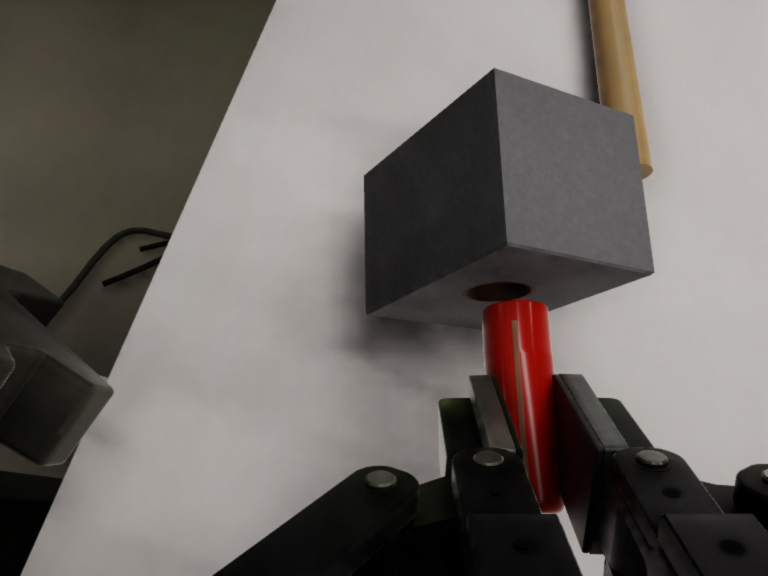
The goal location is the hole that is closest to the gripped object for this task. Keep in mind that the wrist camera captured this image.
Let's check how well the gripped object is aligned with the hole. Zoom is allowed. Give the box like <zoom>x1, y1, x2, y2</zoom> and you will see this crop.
<zoom>310, 230, 630, 550</zoom>
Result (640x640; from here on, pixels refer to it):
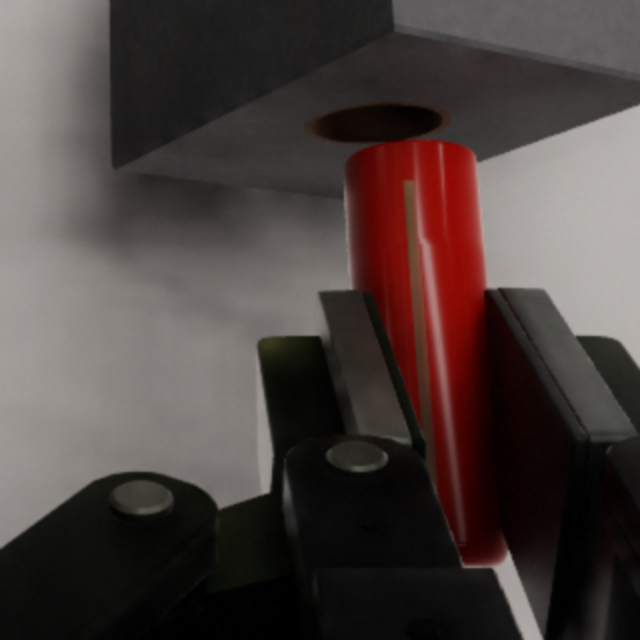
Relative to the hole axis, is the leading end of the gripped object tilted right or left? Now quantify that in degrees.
0°
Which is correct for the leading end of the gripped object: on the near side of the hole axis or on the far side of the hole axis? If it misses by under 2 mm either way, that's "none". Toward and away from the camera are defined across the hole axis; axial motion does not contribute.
near side
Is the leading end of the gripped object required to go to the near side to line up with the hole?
no
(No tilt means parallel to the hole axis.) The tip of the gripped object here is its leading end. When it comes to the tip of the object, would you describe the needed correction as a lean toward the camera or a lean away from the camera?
Toward
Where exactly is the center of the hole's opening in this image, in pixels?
[376, 124]
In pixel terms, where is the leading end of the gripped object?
[408, 160]
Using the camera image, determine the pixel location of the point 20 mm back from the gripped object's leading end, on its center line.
[421, 328]
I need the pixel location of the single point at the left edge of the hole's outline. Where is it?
[311, 129]
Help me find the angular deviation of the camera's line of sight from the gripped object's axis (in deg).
71
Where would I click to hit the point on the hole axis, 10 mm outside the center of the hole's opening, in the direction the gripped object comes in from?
[382, 202]
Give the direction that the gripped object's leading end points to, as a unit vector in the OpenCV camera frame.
[-0.01, -0.93, 0.36]
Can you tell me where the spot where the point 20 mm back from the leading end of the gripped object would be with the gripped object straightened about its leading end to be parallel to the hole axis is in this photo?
[421, 330]
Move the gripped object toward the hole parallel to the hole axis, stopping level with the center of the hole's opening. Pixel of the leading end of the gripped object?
[404, 104]
